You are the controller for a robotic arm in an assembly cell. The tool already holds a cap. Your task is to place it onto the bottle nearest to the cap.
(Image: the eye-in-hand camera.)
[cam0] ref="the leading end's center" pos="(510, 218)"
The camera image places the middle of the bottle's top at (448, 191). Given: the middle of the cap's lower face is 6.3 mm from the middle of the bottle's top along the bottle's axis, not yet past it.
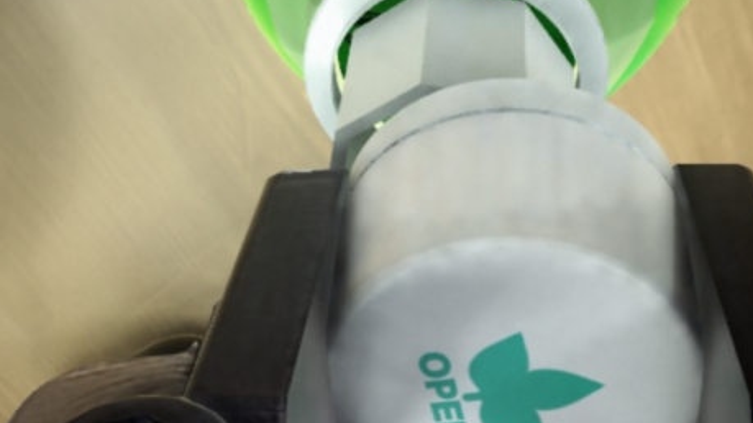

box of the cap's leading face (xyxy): [344, 76, 681, 337]
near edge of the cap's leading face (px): (517, 75)
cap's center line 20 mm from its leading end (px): (510, 386)
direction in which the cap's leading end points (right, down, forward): [0.07, -0.63, 0.77]
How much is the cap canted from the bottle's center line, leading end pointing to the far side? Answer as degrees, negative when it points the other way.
1
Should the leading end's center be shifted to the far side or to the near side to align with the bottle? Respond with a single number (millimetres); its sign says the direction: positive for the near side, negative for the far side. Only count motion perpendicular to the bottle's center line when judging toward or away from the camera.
-2
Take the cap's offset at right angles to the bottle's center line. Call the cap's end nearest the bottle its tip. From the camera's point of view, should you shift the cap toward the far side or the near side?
The far side
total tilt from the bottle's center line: 1°
